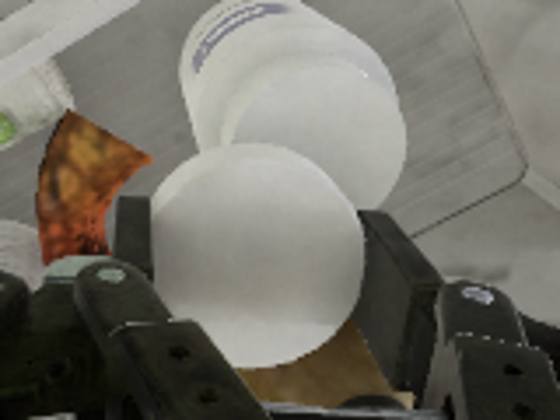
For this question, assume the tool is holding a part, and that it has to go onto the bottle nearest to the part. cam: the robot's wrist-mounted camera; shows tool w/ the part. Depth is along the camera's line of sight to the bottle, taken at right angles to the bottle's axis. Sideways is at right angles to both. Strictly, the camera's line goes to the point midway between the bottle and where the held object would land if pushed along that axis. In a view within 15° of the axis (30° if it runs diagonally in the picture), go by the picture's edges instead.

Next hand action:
Tilt the part's tail end 2° to the left and 4° away from the viewer, pivoting on its leading end. Shift the part 24 mm to the right and 6 mm toward the viewer. Then slide it straight on.

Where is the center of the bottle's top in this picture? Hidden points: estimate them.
(318, 153)

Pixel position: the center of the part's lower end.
(244, 245)

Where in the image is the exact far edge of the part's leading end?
(290, 329)

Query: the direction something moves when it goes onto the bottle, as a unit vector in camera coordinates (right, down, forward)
[-0.01, -0.35, 0.94]

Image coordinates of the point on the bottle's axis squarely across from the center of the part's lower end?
(334, 174)

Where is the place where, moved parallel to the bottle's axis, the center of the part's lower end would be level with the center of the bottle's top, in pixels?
(235, 219)
